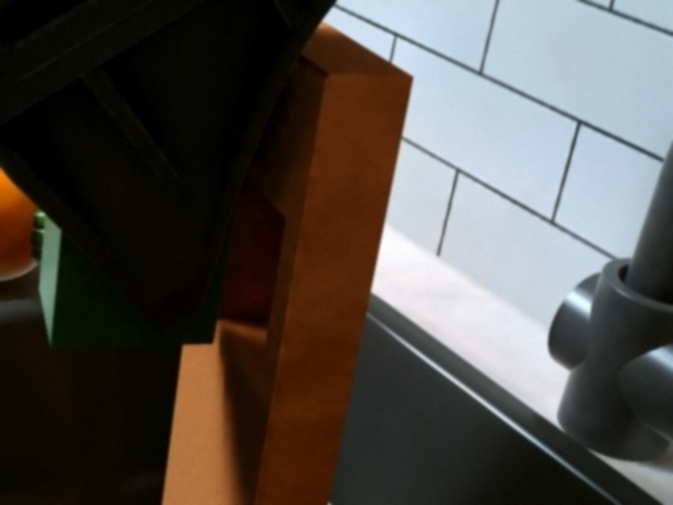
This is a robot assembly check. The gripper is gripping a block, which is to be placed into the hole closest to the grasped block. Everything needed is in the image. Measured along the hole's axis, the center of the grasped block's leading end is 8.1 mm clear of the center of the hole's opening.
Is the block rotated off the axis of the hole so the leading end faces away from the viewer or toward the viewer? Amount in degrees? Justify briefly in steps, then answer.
If it were straight, the block would be seen about 68° from end-on
It's seen about 74° from end-on
Its rear end leans 74 - 68 = 6° away from the viewer, so its leading end points toward the viewer
So: 6° toward
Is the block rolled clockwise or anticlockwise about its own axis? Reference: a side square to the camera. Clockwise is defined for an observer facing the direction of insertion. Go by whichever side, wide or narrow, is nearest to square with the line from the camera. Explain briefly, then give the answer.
Across its leading end, its midline runs from x=201, y=315 to x=224, y=182
Square to the camera, that would run from x=212, y=328 to x=213, y=173
So it's rolled about 31° clockwise
So: Clockwise
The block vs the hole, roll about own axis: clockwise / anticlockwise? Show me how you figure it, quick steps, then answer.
Across its leading end, its midline runs from x=201, y=315 to x=224, y=182
Matched to the hole, that would run from x=203, y=319 to x=222, y=178
So it's rolled about 6° clockwise
So: Clockwise
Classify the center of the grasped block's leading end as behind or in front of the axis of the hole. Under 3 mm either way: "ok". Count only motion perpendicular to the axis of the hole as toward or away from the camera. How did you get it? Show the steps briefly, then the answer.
Leading end at x=212, y=251, hole at x=247, y=272
Gap along the axis ≈ 8.1 mm
Pushed straight in, it lands at x=243, y=249
Its miss has a component of 3.5 px away from the viewer
Scale that way ≈ 1.63 px/mm
Offset = 3.5 / 1.63 = 2.1 mm
So: ok
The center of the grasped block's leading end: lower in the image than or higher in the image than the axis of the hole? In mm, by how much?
5.7 mm higher
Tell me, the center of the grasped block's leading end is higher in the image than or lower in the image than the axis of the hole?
Higher
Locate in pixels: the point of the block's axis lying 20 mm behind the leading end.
x=130, y=250
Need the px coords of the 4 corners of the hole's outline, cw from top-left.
x=236, y=168, x=286, y=217, x=259, y=379, x=214, y=320
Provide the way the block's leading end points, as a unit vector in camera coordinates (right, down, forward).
[0.93, 0.01, 0.37]
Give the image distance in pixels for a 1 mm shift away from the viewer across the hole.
1.6
